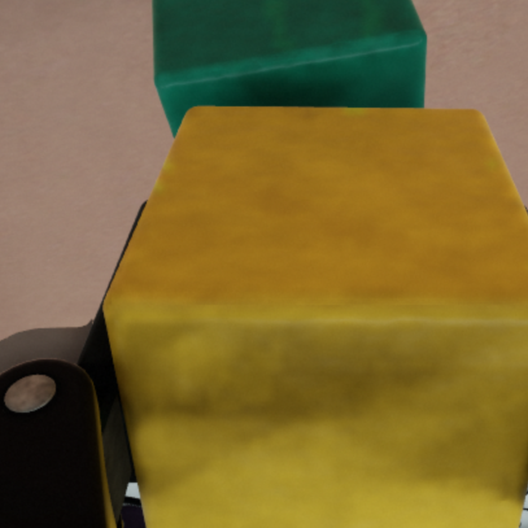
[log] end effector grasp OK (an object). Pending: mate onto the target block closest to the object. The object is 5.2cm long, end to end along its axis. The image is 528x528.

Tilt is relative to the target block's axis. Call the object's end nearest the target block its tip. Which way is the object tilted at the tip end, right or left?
Right
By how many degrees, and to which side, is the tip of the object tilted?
7° to the right
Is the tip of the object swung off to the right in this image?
Yes.
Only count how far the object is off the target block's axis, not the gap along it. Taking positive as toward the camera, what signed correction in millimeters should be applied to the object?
+1 mm
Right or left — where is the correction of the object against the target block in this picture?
Left
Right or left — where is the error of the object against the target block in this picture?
Right
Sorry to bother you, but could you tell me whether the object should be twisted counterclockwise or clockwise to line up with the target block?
Counterclockwise
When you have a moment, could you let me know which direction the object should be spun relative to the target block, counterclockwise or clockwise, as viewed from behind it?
Counterclockwise
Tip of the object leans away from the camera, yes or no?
Yes
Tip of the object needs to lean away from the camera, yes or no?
No
